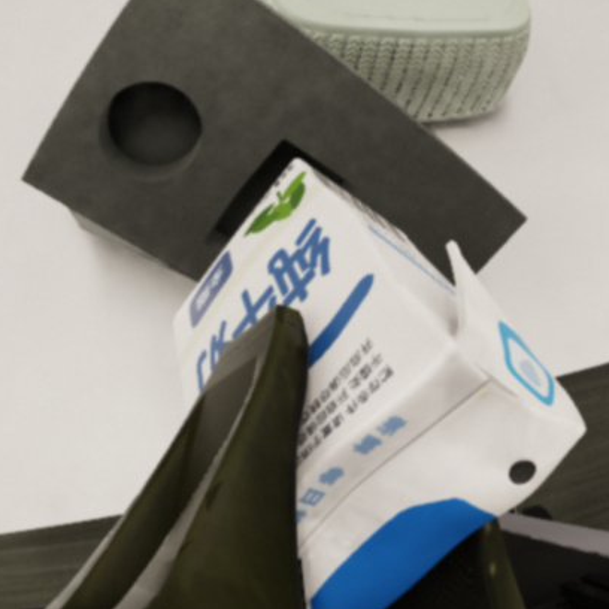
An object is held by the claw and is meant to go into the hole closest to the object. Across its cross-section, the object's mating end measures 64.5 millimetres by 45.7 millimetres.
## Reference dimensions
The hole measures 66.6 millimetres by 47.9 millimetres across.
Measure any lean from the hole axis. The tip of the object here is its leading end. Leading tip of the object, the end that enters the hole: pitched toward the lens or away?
Away

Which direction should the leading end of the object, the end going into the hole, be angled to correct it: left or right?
right

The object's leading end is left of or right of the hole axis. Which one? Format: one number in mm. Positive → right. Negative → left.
-2

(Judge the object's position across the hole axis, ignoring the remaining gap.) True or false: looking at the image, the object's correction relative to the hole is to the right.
True

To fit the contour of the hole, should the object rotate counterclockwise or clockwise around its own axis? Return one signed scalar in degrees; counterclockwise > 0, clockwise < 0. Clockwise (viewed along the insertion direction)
1

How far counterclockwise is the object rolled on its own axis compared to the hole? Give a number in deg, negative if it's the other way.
-1

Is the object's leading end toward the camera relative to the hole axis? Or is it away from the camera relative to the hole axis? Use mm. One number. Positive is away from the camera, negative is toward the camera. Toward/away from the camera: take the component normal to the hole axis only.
-26

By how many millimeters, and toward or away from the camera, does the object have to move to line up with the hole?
26 mm away from the camera.

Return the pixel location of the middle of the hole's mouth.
(280, 215)

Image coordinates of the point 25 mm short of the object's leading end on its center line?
(300, 306)

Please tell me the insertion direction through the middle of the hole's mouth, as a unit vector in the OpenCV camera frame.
[-0.15, -0.56, 0.81]

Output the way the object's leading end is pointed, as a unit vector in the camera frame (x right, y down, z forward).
[-0.22, -0.50, 0.84]

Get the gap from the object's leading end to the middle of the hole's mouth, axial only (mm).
104 mm

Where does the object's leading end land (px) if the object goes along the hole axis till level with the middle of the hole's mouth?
(264, 168)

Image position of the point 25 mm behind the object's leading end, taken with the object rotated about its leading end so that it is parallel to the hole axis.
(294, 312)
